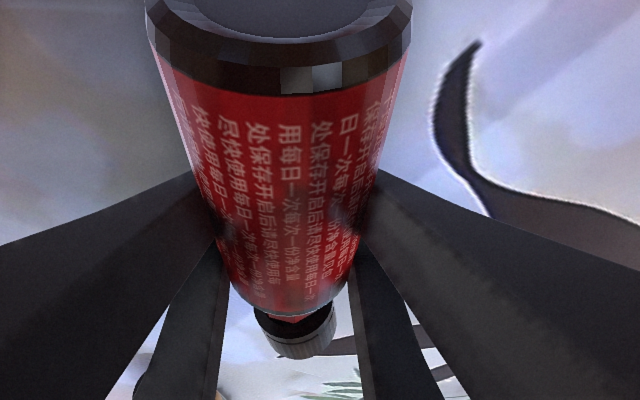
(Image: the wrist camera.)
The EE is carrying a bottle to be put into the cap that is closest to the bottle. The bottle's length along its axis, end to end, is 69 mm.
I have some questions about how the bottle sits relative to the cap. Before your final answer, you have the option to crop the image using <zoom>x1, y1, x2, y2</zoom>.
<zoom>140, 100, 440, 400</zoom>
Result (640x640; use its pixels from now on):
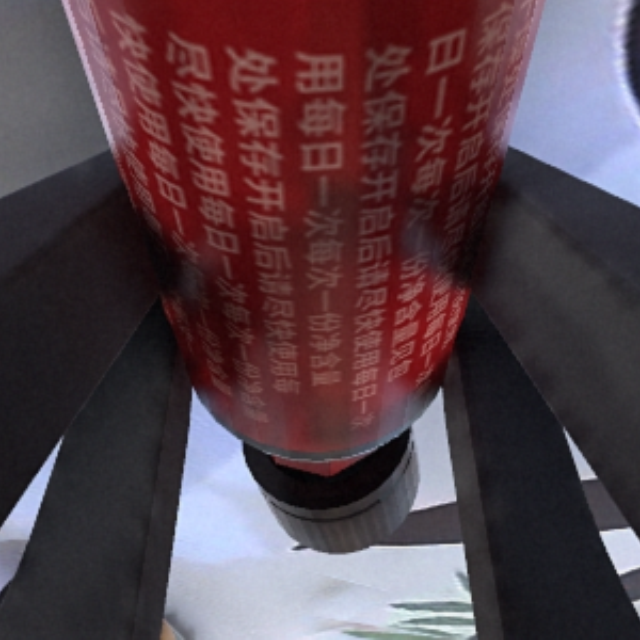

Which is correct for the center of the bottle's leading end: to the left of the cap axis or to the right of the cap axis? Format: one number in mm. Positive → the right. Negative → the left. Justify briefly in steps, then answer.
Leading end at (321, 408), cap at (324, 419)
Gap along the axis ≈ 3.3 mm
Pushed straight in, it lands at (325, 422)
Its miss has a component of 0.7 px to the right
Scale that way ≈ 8.86 px/mm
Offset = 0.7 / 8.86 = 0.1 mm
Final answer: +0.1

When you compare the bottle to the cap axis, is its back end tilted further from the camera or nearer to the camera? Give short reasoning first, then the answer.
Leading end at (321, 408)
50 mm back along its center line: (313, 74)
If it were straight, that would be at (195, 32)
The difference has a component of 63.3 px nearer to the camera
At about 9.27 px/mm, that's 63.3 / 9.27 = 6.8 mm
Its back end leans asin(6.8 / 50) = 8° that way, so its leading end points further from the camera
Final answer: nearer

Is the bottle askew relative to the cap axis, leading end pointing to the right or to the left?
left
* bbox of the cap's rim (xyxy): [259, 362, 389, 482]
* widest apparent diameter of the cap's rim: 133 px
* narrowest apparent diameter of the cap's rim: 117 px
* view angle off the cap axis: 30 deg
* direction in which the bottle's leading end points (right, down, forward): [-0.05, 0.60, 0.80]
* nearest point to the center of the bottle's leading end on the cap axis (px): (319, 405)
